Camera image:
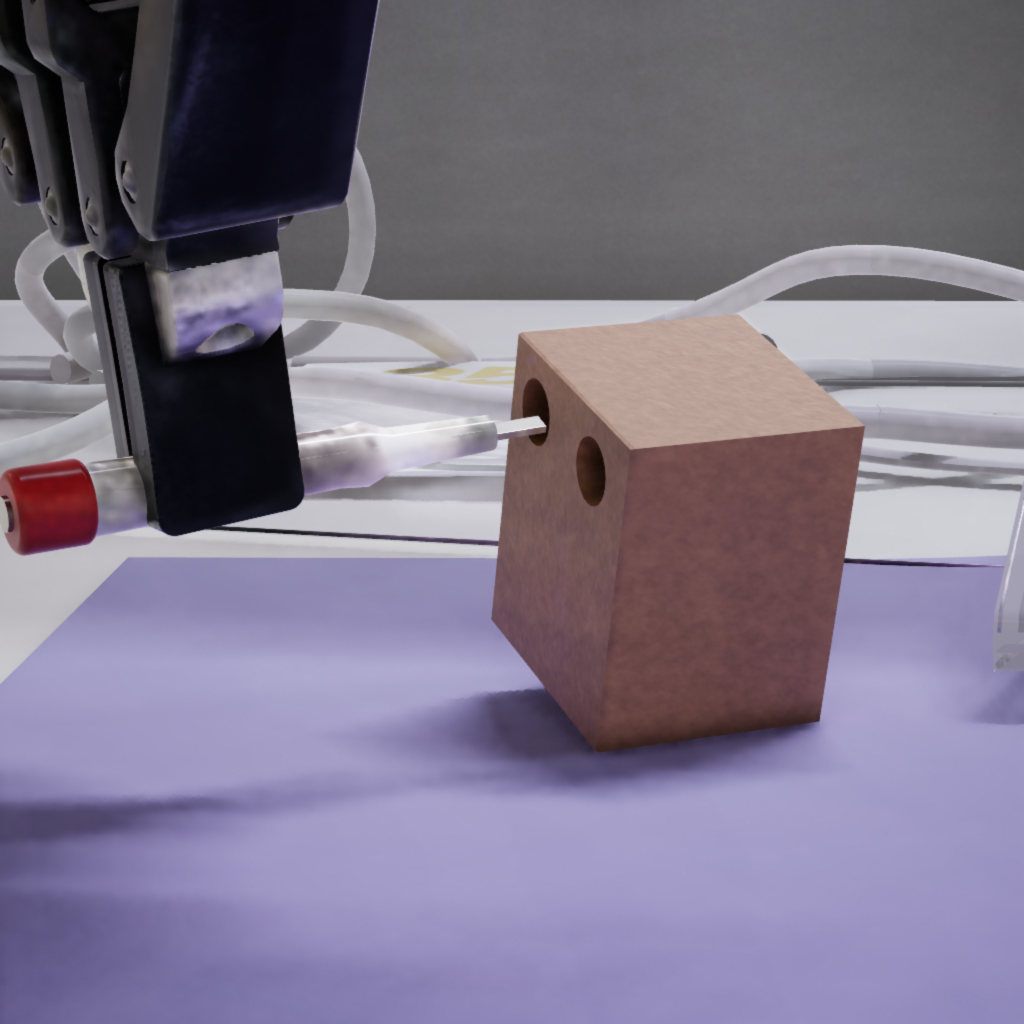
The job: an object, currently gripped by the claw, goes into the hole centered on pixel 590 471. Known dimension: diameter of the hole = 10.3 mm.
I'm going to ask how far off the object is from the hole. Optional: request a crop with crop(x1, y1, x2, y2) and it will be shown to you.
crop(280, 250, 670, 640)
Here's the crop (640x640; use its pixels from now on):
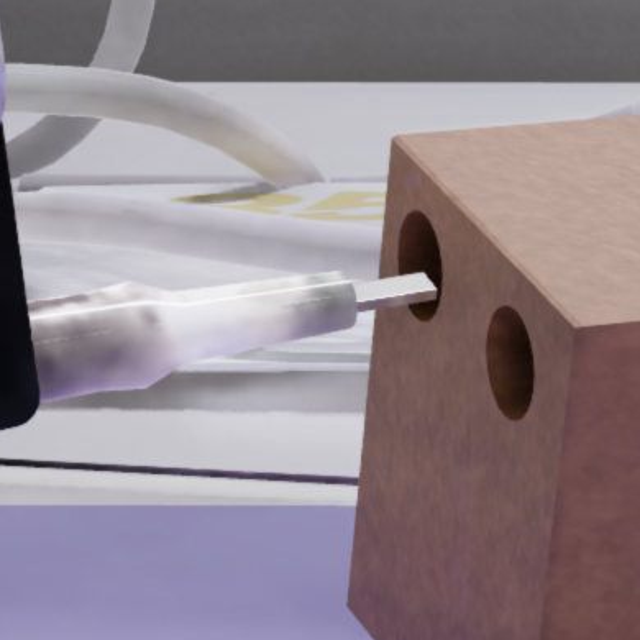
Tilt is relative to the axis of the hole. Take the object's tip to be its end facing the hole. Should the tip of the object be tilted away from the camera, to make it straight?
No
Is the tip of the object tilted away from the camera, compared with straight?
Yes
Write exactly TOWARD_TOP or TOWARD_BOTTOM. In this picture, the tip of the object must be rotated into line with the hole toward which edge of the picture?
TOWARD_BOTTOM
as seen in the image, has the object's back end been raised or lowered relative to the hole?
it's been lowered.
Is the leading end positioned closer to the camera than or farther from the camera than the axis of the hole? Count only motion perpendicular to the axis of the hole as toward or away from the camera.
farther
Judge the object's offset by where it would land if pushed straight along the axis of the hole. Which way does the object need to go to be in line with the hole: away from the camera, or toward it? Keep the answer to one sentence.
It needs to go toward the camera.
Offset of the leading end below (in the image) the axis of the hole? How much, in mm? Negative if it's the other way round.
-8
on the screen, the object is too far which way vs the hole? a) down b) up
b
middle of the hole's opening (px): (509, 363)
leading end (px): (430, 285)
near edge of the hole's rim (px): (533, 361)
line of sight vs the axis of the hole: 66°
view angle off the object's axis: 65°
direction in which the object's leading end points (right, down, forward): [0.90, -0.16, 0.41]
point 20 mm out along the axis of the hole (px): (299, 384)
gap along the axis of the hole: 5 mm
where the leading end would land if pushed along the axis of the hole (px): (479, 280)
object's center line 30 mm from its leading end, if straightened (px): (111, 315)
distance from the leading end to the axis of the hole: 9 mm
